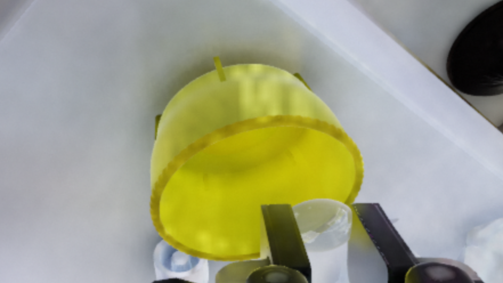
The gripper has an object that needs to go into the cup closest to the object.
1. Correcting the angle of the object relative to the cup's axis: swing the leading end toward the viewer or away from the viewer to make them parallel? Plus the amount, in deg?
0°
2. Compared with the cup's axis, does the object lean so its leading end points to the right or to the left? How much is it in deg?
Right, 10°
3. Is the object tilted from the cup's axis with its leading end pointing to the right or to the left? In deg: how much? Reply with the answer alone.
Right, 10°
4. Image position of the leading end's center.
(316, 216)
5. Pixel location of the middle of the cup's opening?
(258, 199)
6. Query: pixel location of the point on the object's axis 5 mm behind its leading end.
(319, 233)
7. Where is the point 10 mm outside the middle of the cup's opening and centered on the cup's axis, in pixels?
(268, 228)
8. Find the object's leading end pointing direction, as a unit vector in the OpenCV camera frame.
[0.00, -0.76, 0.65]
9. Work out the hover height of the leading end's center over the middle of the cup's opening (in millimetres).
11.0 mm
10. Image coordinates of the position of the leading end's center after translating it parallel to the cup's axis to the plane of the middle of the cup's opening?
(304, 184)
